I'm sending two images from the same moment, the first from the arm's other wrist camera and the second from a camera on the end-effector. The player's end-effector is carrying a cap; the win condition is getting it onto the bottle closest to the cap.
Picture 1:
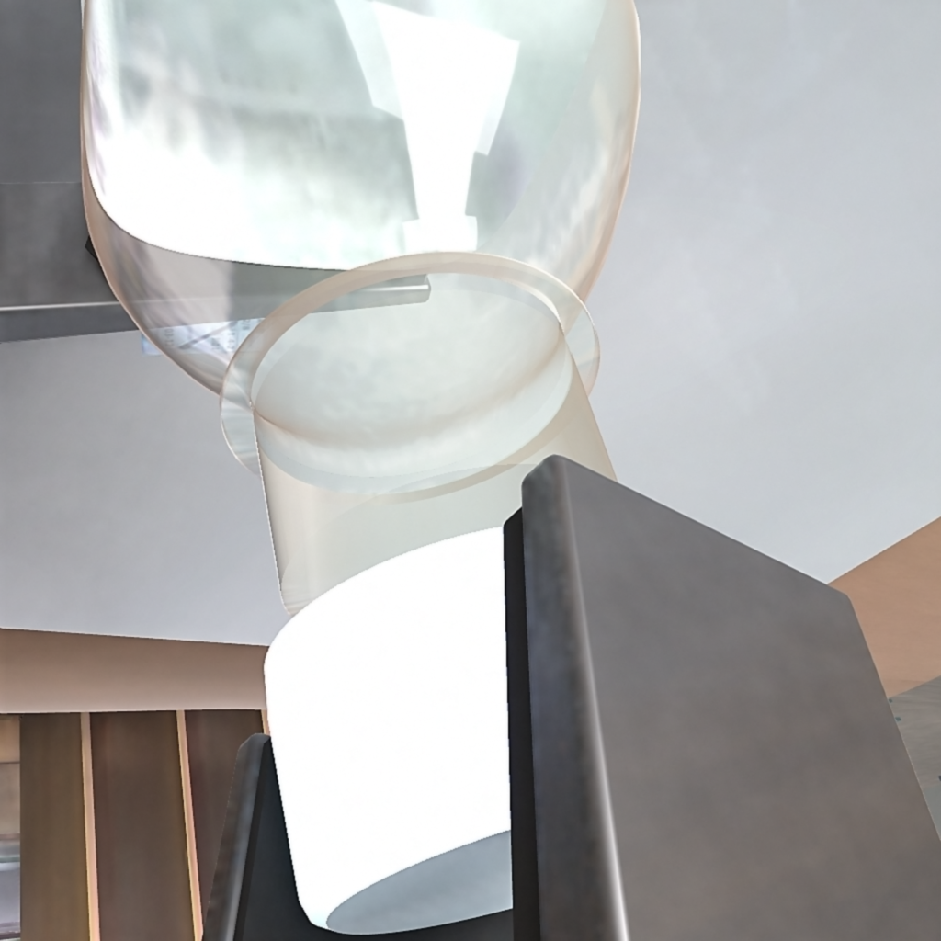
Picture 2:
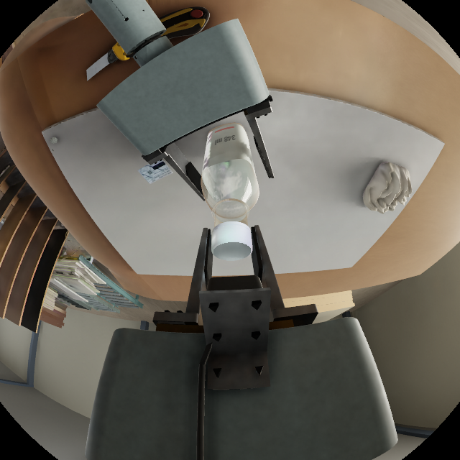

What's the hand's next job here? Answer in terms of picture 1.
It's lined up and straight, so push it straight on.
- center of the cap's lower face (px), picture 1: (474, 631)
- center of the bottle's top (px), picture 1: (458, 566)
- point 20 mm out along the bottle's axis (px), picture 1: (513, 778)
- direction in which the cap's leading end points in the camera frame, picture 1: [-0.25, -0.82, 0.51]
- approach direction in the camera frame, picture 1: [-0.23, -0.82, 0.52]
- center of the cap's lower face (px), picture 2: (231, 233)
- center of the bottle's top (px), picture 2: (231, 227)
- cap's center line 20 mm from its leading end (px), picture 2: (232, 251)
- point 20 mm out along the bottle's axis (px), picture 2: (231, 245)
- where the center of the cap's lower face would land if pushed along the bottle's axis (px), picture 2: (231, 227)
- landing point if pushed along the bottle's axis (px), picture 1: (458, 566)
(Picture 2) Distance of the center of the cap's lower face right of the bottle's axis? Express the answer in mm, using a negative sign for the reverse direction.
0.0
